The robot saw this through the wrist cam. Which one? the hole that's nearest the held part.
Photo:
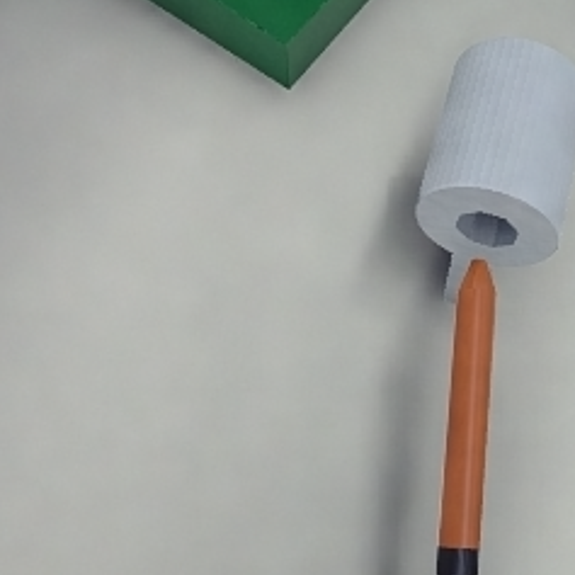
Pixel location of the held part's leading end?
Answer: [478, 261]
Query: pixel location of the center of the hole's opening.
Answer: [487, 230]
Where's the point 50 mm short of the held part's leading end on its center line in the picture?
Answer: [457, 557]
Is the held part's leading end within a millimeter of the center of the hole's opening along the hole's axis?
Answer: no
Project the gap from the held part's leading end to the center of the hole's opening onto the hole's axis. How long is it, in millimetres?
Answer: 10 mm
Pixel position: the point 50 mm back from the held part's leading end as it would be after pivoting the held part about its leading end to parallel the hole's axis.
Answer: [409, 549]
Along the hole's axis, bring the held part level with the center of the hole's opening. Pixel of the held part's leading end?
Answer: [490, 212]
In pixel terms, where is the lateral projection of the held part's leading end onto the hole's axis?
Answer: [475, 277]
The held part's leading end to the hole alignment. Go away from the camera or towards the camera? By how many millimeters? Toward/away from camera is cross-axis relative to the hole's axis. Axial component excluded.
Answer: away, 6 mm
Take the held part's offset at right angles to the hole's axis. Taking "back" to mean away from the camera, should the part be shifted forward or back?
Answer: back
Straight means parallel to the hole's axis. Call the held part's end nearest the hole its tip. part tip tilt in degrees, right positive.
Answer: -9
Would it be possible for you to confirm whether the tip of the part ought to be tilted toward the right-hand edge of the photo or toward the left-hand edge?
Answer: It ought to be tilted toward the right-hand edge.
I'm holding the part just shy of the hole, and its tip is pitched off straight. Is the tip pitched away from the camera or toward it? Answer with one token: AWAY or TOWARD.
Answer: TOWARD
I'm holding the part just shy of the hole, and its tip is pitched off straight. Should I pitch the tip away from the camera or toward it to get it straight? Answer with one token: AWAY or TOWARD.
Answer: AWAY
